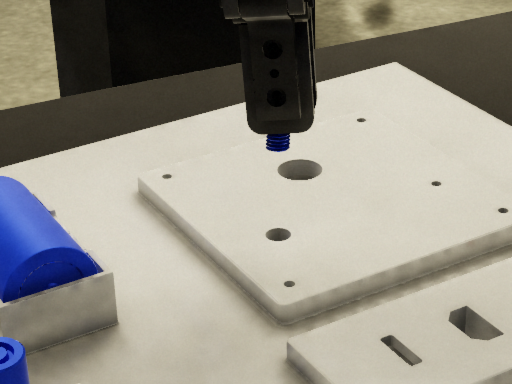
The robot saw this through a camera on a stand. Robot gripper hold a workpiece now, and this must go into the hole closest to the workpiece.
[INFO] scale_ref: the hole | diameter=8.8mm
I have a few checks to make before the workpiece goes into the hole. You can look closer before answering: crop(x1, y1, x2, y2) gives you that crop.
crop(200, 100, 360, 260)
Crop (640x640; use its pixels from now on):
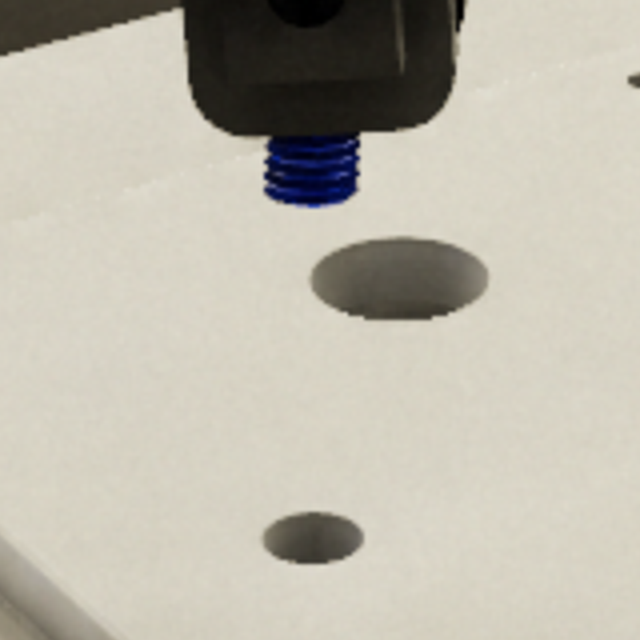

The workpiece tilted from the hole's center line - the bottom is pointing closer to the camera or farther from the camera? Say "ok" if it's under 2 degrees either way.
Closer

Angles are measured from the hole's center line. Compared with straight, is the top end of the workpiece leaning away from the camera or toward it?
Away
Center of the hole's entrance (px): (313, 537)
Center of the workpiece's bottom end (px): (310, 192)
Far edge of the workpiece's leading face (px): (309, 175)
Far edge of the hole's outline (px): (312, 511)
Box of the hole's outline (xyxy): [262, 512, 363, 563]
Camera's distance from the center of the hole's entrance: 45.8 cm
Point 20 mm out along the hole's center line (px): (308, 338)
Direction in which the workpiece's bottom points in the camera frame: [-0.04, 0.93, 0.37]
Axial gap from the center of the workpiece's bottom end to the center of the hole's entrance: 3.37 cm
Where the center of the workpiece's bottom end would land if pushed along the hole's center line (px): (318, 532)
